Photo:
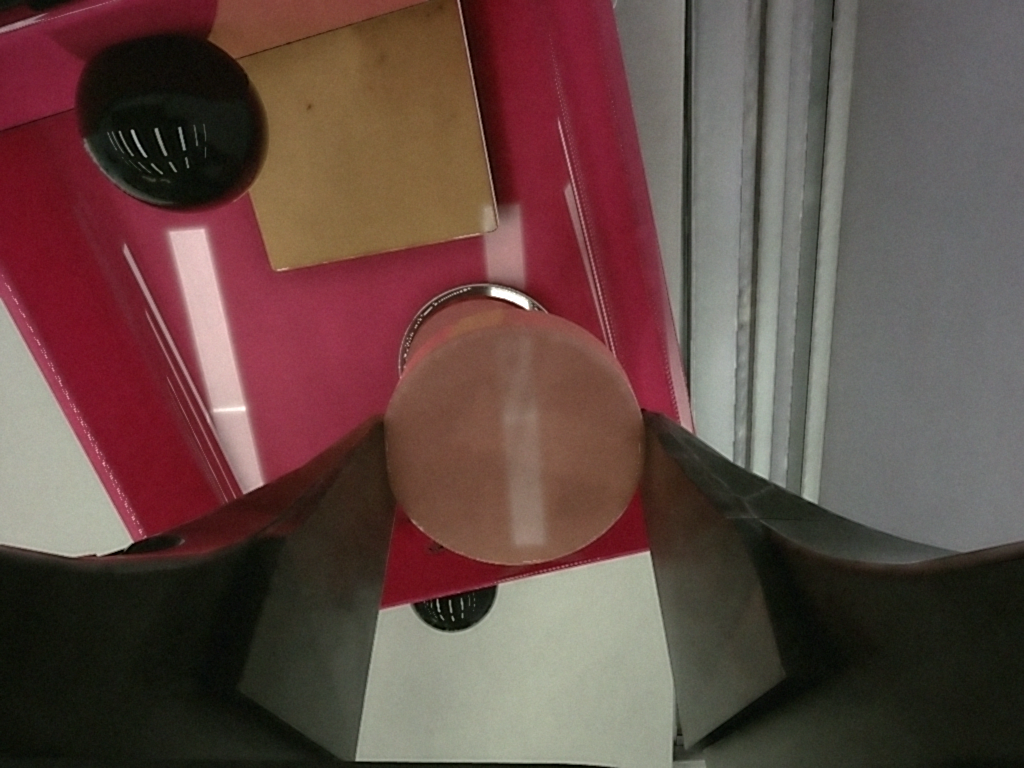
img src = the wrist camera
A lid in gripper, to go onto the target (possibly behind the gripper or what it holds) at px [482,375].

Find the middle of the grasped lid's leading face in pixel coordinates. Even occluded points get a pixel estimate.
(513, 428)

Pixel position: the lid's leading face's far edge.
(503, 534)

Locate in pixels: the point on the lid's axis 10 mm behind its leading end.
(513, 447)

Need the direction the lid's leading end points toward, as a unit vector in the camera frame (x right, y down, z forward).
[0.02, -0.34, 0.94]

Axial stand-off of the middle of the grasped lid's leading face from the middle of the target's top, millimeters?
58.2 mm

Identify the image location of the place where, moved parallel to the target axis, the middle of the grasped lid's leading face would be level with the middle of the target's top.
(515, 353)

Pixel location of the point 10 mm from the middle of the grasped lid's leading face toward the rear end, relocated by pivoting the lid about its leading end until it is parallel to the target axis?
(513, 447)

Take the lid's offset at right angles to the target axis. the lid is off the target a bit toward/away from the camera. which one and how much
toward, 8.1 mm

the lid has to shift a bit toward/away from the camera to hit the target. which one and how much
away, 8.1 mm

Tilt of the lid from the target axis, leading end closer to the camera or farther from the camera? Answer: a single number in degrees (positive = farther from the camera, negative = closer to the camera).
0
